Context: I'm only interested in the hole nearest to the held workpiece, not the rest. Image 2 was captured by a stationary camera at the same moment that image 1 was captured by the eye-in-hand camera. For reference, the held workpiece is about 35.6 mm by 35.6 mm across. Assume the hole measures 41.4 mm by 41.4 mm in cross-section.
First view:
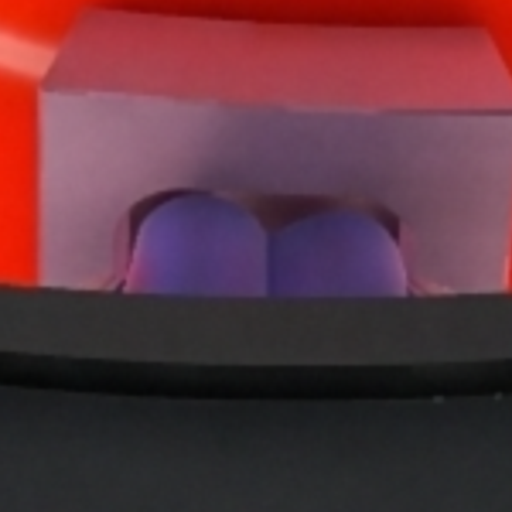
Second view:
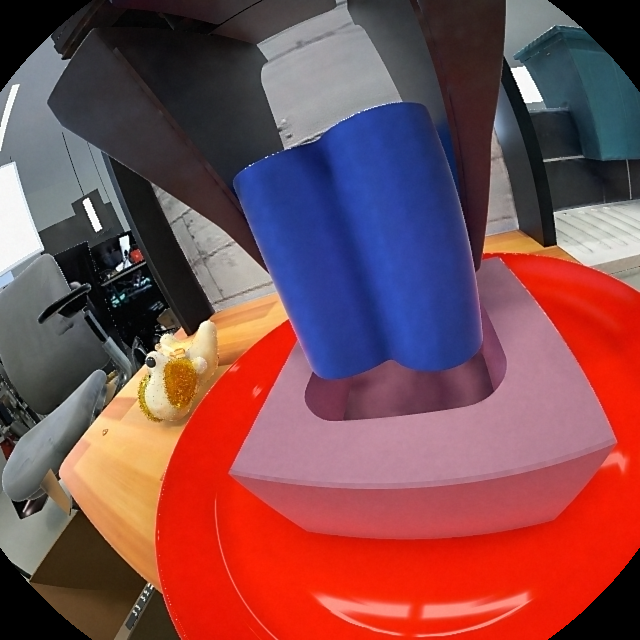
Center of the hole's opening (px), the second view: (401, 341)

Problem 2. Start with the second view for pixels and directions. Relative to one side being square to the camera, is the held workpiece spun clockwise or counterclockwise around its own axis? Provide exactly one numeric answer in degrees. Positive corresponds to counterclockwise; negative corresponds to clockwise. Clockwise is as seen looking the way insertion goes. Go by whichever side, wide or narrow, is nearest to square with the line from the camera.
-14
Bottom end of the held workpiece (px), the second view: (397, 326)
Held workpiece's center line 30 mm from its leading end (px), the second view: (356, 192)
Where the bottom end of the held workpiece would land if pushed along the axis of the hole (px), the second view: (400, 335)
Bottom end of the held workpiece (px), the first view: (259, 316)

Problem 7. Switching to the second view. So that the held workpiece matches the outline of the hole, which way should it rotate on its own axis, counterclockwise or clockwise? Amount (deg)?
Counterclockwise, 5°

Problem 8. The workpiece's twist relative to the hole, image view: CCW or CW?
CW
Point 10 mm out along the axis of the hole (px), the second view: (389, 303)
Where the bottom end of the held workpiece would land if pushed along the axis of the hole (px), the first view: (260, 307)

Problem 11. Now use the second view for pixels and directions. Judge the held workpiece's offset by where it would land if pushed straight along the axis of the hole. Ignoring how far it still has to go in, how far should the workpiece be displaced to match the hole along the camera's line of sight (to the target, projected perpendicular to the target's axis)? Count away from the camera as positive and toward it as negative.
-2.1 mm

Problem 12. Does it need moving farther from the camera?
No.
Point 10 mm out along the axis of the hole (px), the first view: (259, 356)

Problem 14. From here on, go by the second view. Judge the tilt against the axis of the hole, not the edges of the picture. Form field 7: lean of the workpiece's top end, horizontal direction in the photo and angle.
Right, 2°

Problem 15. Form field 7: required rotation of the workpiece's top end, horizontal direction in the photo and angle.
Left, 2°
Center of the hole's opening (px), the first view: (260, 319)

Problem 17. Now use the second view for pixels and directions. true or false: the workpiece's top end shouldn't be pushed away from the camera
true
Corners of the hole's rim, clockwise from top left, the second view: (336, 312), (471, 281), (520, 395), (291, 422)

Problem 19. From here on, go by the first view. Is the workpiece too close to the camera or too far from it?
Too close
